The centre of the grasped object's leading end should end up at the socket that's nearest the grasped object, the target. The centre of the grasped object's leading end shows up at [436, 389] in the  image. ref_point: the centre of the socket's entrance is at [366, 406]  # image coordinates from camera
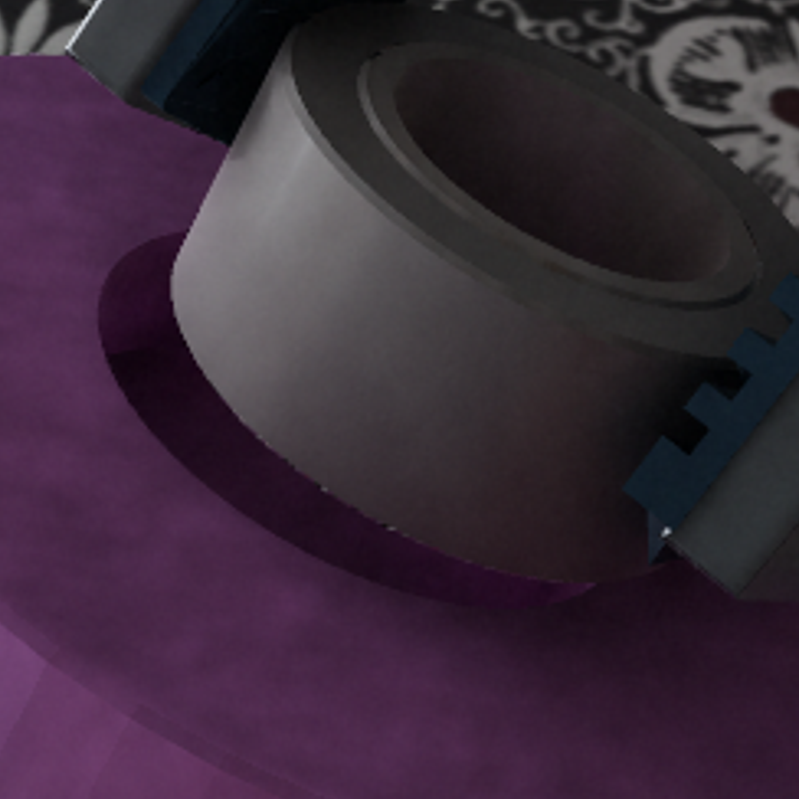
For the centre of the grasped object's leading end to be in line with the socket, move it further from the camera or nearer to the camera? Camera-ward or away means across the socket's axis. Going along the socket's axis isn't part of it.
Further
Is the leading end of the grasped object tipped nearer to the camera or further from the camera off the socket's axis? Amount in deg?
0 degrees
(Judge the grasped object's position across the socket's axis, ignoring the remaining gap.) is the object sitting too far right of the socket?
yes
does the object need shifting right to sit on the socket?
no
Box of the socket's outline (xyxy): [97, 229, 623, 608]
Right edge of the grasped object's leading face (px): [691, 533]
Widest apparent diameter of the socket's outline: 581 px
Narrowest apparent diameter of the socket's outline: 285 px
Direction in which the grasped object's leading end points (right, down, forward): [-0.41, 0.78, 0.47]
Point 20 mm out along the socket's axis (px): [496, 175]
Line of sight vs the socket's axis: 61 degrees
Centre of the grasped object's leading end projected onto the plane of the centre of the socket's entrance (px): [407, 439]
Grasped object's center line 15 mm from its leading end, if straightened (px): [536, 213]
